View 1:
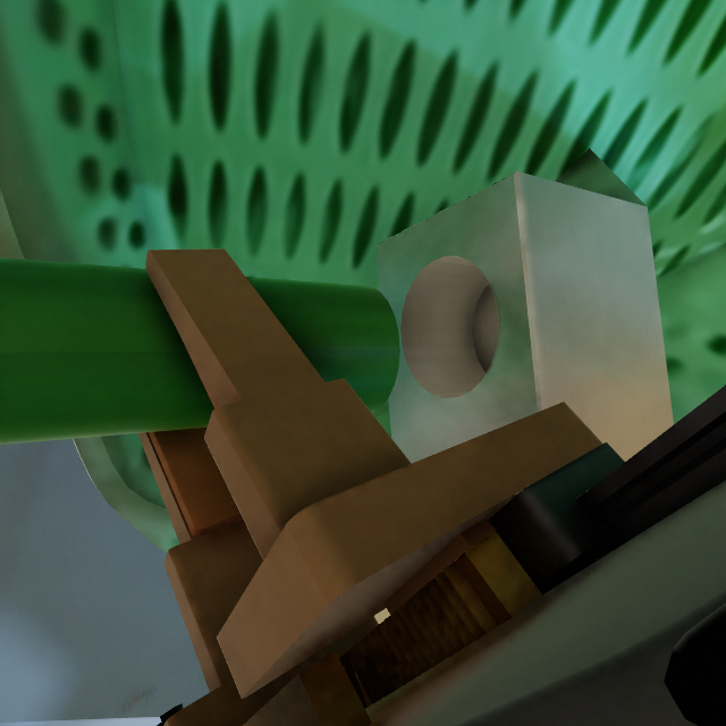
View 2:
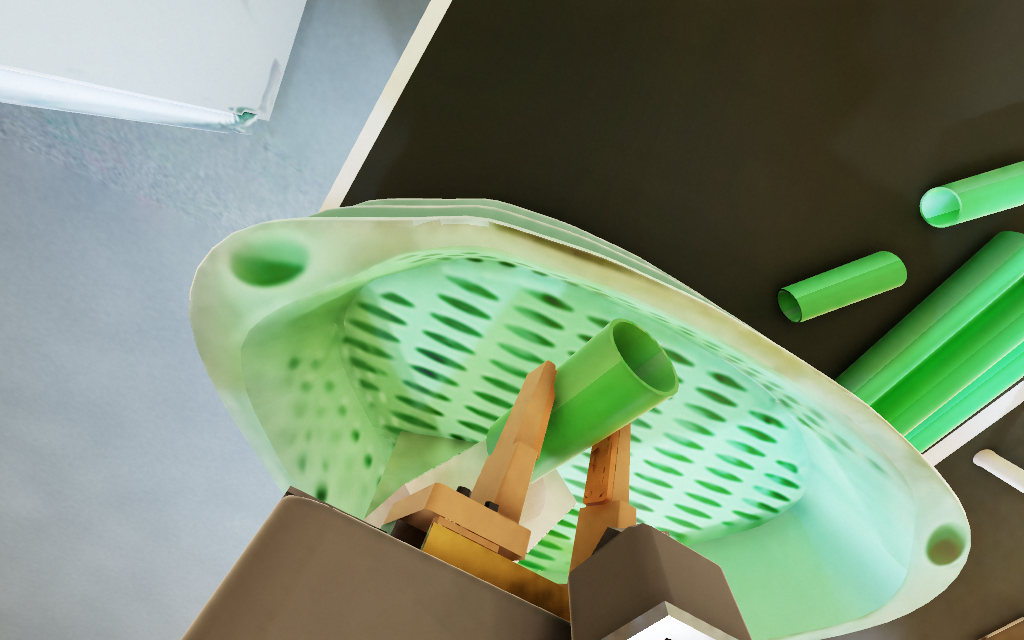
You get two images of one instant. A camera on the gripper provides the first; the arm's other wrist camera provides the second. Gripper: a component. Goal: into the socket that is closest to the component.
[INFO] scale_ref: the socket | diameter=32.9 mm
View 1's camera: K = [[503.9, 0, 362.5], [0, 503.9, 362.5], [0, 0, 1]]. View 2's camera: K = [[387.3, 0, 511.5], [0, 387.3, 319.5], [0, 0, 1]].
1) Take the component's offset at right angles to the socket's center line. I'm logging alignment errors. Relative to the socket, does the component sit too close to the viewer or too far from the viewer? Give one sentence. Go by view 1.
It sits too far from the viewer.
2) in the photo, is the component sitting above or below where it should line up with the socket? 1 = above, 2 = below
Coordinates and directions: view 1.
2
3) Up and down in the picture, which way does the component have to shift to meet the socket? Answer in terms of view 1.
Up
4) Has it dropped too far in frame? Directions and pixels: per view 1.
Yes
